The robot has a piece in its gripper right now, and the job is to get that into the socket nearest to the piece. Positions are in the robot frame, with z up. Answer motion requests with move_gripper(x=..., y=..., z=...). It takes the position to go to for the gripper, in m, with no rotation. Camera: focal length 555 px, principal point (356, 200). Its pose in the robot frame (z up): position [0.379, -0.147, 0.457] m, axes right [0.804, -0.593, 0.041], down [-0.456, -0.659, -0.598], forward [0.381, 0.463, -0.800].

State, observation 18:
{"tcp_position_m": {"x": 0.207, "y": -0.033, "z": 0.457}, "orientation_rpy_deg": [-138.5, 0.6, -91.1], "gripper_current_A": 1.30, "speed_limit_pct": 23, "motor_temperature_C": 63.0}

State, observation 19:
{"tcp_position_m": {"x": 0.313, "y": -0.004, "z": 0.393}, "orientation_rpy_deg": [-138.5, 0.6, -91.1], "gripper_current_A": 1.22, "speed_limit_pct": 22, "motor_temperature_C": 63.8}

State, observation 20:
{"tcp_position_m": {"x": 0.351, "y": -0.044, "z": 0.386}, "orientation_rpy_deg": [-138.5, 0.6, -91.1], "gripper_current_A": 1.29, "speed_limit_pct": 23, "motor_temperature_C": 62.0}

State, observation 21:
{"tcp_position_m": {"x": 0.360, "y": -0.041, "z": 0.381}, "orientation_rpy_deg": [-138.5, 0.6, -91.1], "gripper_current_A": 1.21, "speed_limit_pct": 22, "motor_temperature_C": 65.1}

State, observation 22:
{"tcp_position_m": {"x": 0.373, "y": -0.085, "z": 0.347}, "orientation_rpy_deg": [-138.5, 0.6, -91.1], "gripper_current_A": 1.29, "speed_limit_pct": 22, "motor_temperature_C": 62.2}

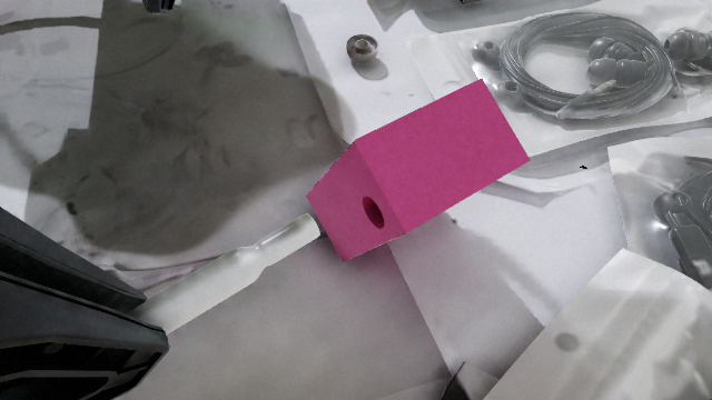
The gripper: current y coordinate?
-0.085
